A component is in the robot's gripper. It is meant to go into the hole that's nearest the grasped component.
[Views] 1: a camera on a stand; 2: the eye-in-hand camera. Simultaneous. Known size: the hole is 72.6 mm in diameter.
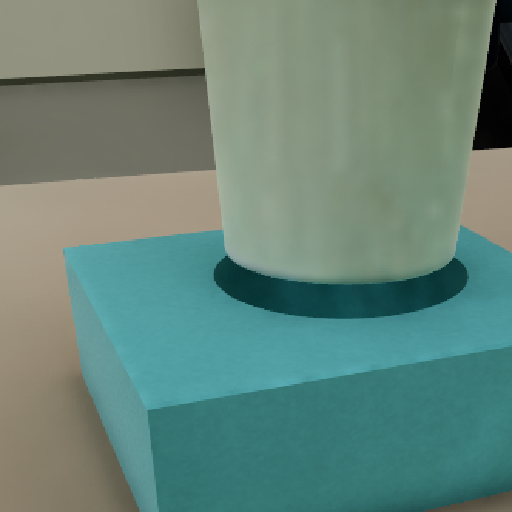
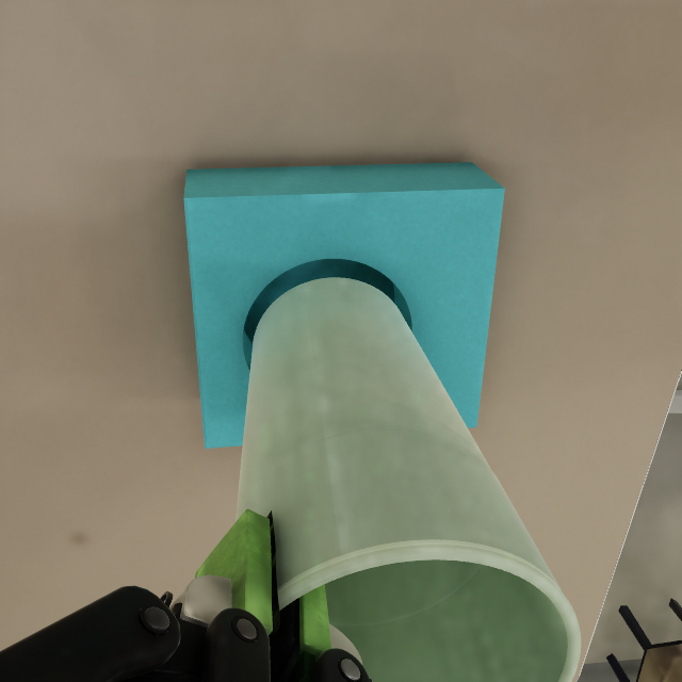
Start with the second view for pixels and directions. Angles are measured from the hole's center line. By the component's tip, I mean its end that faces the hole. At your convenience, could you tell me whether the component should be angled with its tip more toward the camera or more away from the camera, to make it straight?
Away

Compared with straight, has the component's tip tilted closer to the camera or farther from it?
Closer to the camera.

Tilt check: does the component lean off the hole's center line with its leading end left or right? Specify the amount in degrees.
3° right

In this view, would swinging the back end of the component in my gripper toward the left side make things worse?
Yes

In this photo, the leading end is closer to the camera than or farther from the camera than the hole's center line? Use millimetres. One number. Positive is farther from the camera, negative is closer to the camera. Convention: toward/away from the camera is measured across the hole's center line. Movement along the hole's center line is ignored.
+0.7

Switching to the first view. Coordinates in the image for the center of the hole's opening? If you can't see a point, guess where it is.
(340, 270)

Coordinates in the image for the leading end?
(339, 254)

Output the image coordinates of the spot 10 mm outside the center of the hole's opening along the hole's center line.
(341, 235)

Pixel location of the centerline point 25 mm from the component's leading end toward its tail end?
(341, 161)

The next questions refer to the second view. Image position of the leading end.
(330, 345)

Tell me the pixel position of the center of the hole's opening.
(328, 338)

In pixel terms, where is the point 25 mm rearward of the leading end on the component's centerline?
(337, 377)

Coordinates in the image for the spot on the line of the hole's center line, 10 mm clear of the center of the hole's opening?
(332, 349)

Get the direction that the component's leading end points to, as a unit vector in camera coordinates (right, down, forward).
[-0.12, -0.50, 0.85]

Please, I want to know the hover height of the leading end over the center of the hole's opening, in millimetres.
4.6

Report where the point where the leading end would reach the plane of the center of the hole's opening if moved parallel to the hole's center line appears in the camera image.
(328, 340)

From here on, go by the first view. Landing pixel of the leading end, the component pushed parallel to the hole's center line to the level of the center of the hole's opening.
(339, 269)

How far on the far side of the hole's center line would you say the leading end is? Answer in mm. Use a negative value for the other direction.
+0.6
